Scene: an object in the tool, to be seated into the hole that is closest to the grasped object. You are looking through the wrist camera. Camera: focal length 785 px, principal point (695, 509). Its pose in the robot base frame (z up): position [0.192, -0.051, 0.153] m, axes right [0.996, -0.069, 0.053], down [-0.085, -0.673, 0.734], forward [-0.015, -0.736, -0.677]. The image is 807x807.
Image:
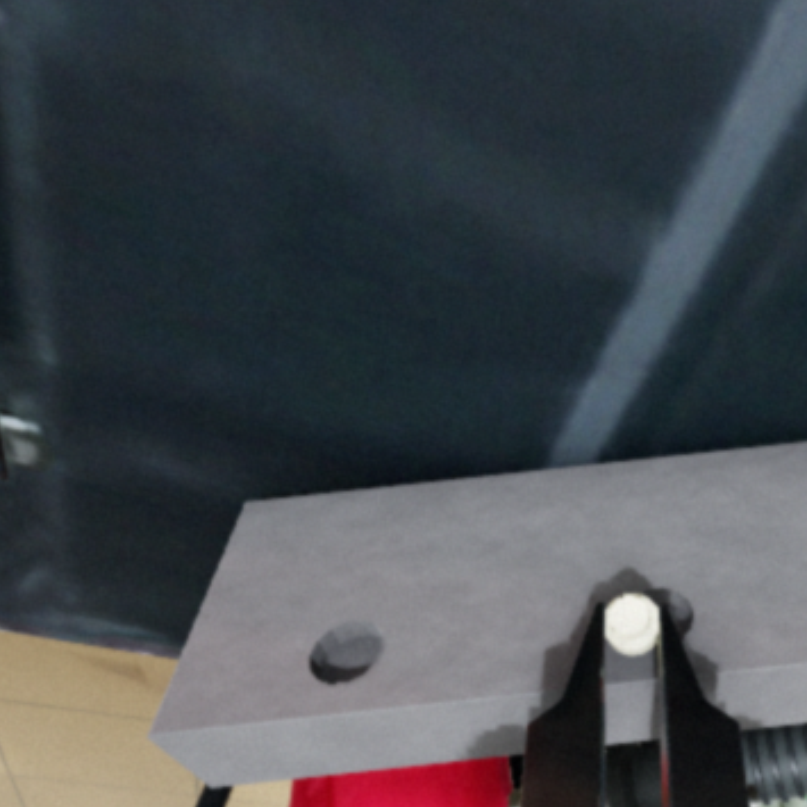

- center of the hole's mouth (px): (657, 617)
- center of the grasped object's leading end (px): (634, 628)
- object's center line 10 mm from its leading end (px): (628, 615)
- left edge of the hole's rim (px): (621, 625)
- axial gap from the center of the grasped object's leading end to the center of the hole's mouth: 4 mm
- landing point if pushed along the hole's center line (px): (636, 639)
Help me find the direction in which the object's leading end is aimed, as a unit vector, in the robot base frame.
[-0.01, -0.95, -0.32]
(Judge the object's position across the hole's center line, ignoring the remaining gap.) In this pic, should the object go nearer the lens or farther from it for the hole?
Farther
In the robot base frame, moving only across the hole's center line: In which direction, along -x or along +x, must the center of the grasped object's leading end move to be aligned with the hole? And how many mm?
4 mm +x
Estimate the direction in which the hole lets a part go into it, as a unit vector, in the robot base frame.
[0.00, -1.00, 0.00]
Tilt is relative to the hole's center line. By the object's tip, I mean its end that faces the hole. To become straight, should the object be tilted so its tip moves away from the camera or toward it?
It should be tilted so its tip moves toward the camera.
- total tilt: 19°
